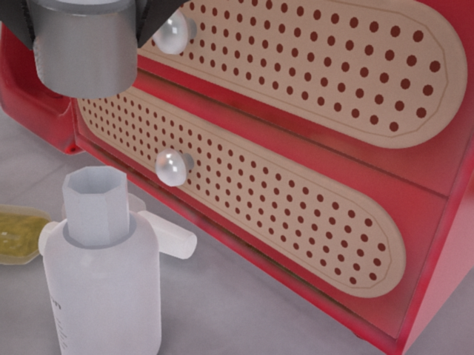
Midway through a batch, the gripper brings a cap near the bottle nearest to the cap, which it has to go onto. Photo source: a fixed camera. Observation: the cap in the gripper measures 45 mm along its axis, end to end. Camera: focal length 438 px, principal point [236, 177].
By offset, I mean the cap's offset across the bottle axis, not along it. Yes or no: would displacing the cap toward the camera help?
No
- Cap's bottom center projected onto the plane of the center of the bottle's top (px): [100, 190]
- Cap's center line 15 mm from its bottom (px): [84, 20]
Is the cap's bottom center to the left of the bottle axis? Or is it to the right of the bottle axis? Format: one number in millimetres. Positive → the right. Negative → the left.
1.3
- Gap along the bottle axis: 36.2 mm
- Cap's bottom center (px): [88, 74]
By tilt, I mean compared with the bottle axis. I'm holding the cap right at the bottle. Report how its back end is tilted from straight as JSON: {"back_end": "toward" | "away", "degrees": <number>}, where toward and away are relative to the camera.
{"back_end": "toward", "degrees": 13.6}
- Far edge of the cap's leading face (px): [86, 51]
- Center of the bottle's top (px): [95, 180]
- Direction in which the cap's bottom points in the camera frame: [-0.16, 0.73, 0.67]
